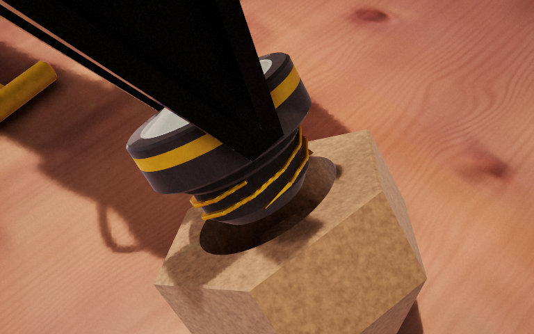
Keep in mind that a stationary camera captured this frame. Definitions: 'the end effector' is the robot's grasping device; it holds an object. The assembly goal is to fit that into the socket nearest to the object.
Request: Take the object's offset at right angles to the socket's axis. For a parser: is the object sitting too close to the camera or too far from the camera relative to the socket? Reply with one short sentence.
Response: It is too close to the camera.

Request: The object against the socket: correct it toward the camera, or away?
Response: away

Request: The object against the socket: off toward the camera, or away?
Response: toward the camera
